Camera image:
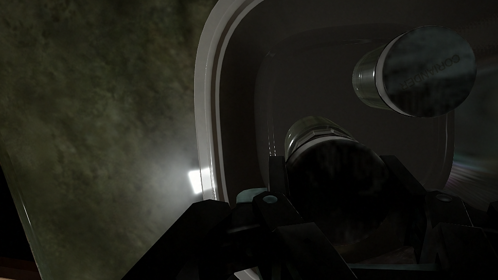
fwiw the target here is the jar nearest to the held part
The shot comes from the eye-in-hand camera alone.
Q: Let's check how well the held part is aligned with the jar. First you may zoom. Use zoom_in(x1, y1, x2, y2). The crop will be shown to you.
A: zoom_in(240, 60, 420, 240)
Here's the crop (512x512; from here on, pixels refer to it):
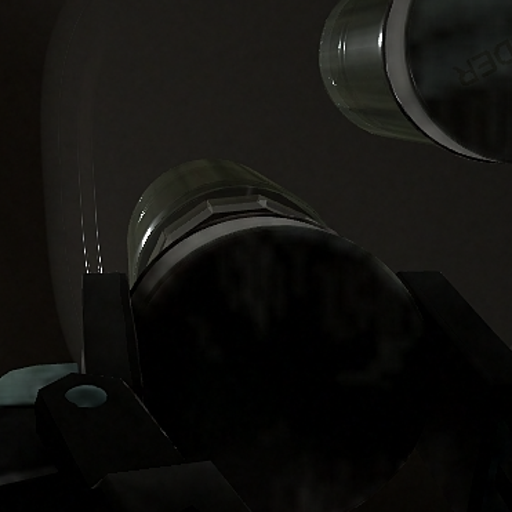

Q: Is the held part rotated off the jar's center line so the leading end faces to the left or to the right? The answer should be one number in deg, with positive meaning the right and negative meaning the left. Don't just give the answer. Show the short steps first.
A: Leading end at (258, 358)
10 mm back along its center line: (272, 373)
If it were straight, that would be at (268, 375)
The difference has a component of 4.0 px to the right
At about 7.09 px/mm, that's 4.0 / 7.09 = 0.6 mm
Its tail end leans asin(0.6 / 10) = 3° that way, so its leading end points to the left
So: -3

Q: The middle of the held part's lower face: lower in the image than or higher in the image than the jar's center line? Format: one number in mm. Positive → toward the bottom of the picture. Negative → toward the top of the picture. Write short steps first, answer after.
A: Leading end at (258, 358), jar at (247, 304)
Gap along the axis ≈ 29.1 mm
Pushed straight on, it lands at (237, 317)
Its miss has a component of 13.3 px toward the bottom of the picture
Scale that way ≈ 5.47 px/mm
Offset = 13.3 / 5.47 = 2.4 mm
So: 2.4

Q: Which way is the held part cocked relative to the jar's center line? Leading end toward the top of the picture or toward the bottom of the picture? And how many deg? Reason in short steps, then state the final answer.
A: Leading end at (258, 358)
10 mm back along its center line: (272, 373)
If it were straight, that would be at (268, 375)
The difference has a component of 2.2 px toward the top of the picture
At about 6.79 px/mm, that's 2.2 / 6.79 = 0.3 mm
Its tail end leans asin(0.3 / 10) = 2° that way, so its leading end points toward the bottom of the picture
So: down, 2 deg

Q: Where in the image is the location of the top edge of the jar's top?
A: (250, 199)

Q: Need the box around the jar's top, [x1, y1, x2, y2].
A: [142, 200, 352, 405]

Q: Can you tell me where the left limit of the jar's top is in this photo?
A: (141, 302)

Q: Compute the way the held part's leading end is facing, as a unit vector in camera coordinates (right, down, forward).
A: [0.03, -0.10, 0.99]

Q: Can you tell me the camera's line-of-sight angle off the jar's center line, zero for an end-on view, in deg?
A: 13 deg
